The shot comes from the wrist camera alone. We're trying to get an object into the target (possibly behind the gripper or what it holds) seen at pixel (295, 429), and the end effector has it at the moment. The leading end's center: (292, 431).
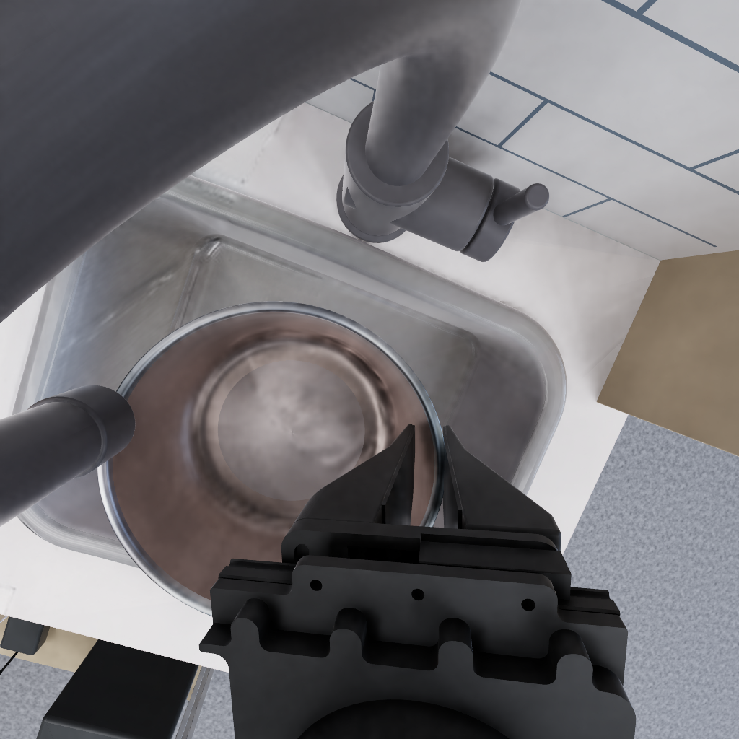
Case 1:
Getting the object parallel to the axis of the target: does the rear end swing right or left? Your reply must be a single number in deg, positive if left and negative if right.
-1
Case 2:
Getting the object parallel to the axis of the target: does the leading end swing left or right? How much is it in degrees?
left, 1 deg
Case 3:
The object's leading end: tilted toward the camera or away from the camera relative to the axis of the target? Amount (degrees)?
toward, 1 deg
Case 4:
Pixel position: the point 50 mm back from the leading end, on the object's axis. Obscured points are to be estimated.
(277, 474)
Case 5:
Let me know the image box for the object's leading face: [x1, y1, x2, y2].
[197, 338, 385, 518]
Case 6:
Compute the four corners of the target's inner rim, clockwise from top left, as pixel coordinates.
(106, 164), (572, 350), (444, 639), (5, 513)
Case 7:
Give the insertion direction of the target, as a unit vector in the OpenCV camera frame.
[-0.08, -0.15, 0.98]
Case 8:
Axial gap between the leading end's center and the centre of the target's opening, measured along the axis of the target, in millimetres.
3 mm
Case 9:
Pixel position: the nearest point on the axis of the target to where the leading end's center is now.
(295, 431)
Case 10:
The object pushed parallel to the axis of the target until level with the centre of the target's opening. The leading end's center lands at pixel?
(293, 429)
